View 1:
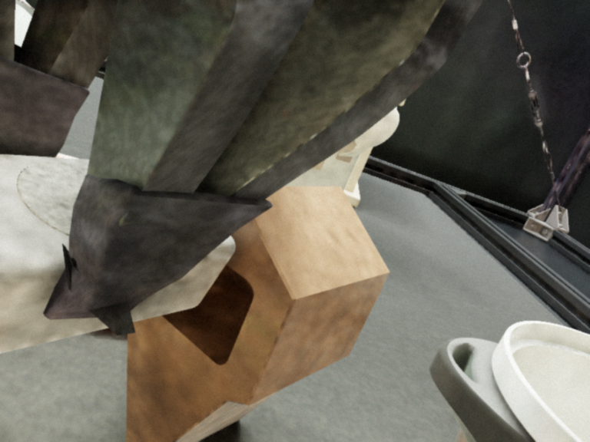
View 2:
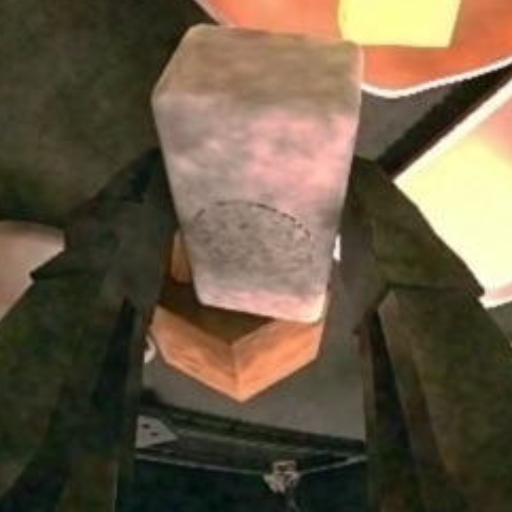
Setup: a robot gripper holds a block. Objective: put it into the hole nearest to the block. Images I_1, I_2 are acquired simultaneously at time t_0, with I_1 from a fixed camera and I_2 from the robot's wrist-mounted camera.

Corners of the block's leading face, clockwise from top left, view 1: [170, 161], [243, 244], [199, 309], [134, 225]
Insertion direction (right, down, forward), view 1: [0.56, -0.04, 0.83]
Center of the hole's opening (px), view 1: [195, 293]
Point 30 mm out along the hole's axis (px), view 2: [223, 164]
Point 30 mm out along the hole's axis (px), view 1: [84, 317]
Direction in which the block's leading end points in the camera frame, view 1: [0.56, -0.04, 0.83]
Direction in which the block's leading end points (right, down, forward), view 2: [0.01, 0.61, 0.79]
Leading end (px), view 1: [184, 234]
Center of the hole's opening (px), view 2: [231, 243]
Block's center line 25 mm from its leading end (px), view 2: [264, 218]

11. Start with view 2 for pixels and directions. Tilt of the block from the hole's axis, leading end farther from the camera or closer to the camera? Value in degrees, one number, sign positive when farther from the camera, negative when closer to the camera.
0

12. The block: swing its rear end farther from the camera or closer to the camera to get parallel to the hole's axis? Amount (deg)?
0°
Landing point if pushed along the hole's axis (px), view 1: [187, 234]
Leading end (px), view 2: [264, 279]
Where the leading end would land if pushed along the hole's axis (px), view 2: [264, 281]
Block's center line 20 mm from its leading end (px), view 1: [114, 240]

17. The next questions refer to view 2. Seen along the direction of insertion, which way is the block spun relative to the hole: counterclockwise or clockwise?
It's spun clockwise.

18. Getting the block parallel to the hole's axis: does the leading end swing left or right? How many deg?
0°

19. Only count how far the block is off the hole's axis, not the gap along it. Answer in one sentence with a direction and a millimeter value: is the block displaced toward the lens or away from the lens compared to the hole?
It is displaced 11.9 mm toward the lens.
